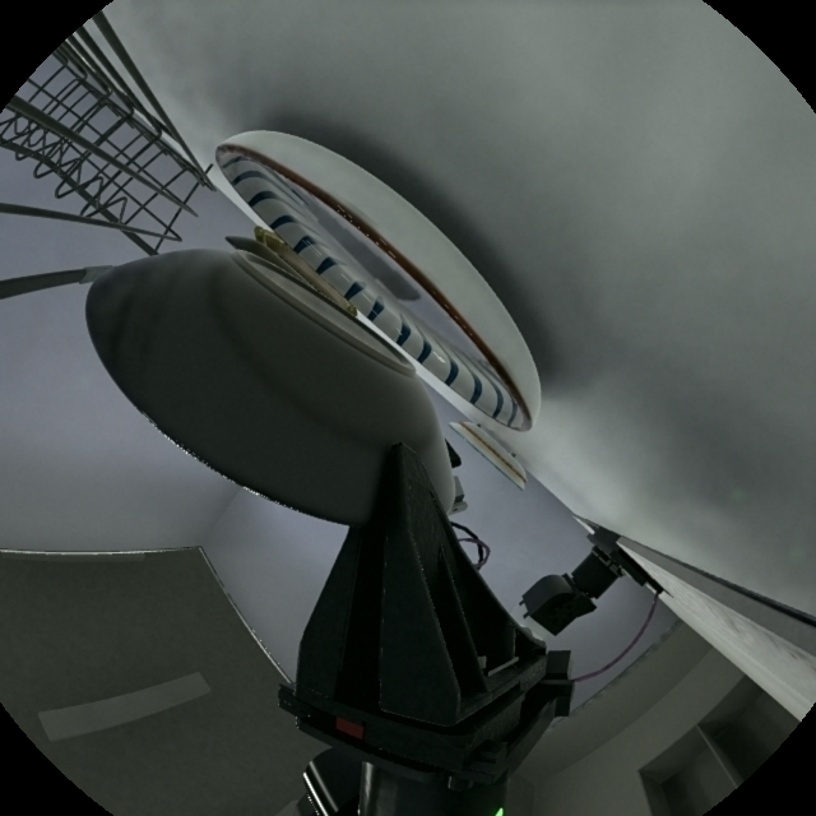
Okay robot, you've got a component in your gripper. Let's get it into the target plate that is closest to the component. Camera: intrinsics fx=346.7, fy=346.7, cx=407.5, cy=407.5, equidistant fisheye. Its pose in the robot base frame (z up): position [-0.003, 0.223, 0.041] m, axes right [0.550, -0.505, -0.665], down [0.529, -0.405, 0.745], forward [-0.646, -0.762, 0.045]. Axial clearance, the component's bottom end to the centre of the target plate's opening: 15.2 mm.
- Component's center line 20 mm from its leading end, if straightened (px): (301, 338)
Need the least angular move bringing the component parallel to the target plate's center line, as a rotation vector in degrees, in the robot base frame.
[-9, 2, 0]
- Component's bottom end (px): (329, 306)
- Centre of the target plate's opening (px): (364, 297)
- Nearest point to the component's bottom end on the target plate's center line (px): (344, 320)
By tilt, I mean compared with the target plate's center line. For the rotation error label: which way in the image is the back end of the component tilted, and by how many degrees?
Right, 7°
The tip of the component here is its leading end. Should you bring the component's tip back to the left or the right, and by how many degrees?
The right, 7°
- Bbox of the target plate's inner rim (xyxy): [219, 155, 522, 428]
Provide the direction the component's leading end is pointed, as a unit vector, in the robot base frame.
[0.03, 0.16, -0.99]
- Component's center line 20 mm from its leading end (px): (306, 340)
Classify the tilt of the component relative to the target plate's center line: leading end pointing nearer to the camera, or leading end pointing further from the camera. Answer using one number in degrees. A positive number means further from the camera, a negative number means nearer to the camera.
-6
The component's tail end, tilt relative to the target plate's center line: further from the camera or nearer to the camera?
Further
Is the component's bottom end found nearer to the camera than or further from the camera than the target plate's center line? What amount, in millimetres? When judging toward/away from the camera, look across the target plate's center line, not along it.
Hard to tell from this view: probably between 12.0 mm nearer and 12.0 mm further. I'd look again from closer, or from another side.
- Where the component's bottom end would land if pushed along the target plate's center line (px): (350, 282)
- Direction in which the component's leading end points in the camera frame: [0.59, -0.78, -0.18]
